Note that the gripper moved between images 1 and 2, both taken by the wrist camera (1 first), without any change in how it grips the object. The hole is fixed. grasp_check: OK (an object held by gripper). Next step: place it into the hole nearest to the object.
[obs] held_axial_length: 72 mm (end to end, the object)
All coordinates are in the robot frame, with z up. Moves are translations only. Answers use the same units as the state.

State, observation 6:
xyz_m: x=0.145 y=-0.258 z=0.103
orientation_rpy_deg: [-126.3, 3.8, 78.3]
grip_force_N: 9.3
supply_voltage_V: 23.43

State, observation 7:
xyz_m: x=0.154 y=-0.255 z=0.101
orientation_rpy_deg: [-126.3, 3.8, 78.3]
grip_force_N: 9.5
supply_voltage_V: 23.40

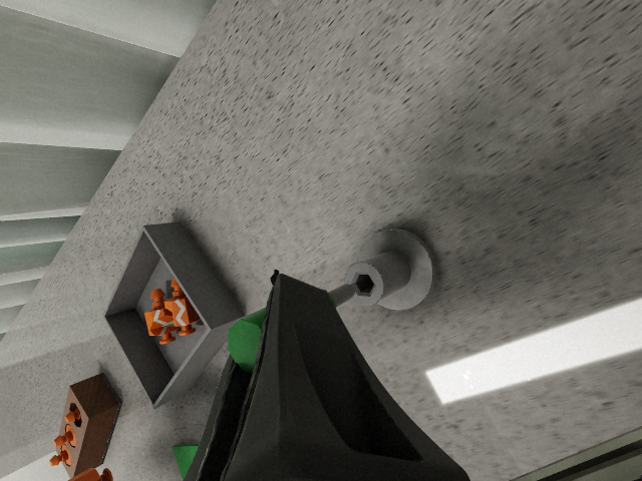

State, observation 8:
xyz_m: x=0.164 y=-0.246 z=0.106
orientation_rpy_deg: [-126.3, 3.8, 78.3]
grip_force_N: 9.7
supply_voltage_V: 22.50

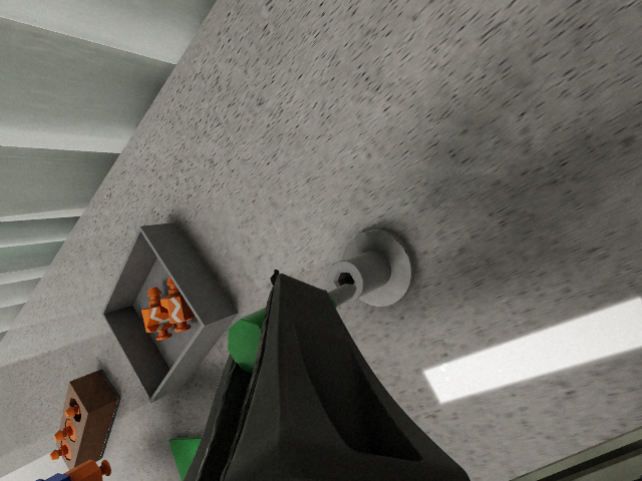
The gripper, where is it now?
x=0.164 y=-0.246 z=0.106

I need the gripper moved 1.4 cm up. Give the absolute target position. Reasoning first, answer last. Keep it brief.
Now at x=0.164 y=-0.246 z=0.106
Move by x=0.000 y=0.000 z=0.014
x: 0.164 + 0.000 = 0.164
y: -0.246 + 0.000 = -0.246
z: 0.106 + 0.014 = 0.120
So: x=0.164 y=-0.246 z=0.120

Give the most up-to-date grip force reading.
9.7 N
